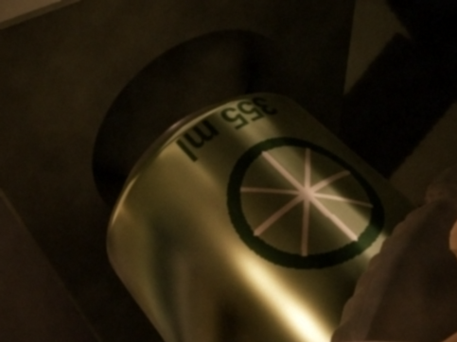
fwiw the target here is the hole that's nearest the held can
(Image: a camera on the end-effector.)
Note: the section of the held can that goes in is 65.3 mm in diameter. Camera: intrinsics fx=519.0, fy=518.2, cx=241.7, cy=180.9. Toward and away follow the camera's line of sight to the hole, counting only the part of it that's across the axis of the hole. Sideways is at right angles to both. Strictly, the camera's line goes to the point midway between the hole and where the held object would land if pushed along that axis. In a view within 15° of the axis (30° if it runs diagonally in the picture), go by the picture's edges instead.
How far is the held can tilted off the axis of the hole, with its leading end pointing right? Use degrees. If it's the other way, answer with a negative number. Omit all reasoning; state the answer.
-3

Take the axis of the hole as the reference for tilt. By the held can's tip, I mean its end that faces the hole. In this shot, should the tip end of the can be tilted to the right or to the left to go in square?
It should be tilted to the right.

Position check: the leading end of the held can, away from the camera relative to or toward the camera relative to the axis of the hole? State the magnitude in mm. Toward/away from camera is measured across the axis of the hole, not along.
toward, 4.0 mm

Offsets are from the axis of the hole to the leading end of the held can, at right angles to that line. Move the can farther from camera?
Yes

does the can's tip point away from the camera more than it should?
no
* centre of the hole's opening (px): (203, 137)
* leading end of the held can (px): (195, 172)
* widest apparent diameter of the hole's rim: 234 px
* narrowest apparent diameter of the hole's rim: 154 px
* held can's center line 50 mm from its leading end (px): (319, 308)
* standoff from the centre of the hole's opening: 11.3 mm
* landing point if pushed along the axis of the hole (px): (175, 148)
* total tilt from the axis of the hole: 8°
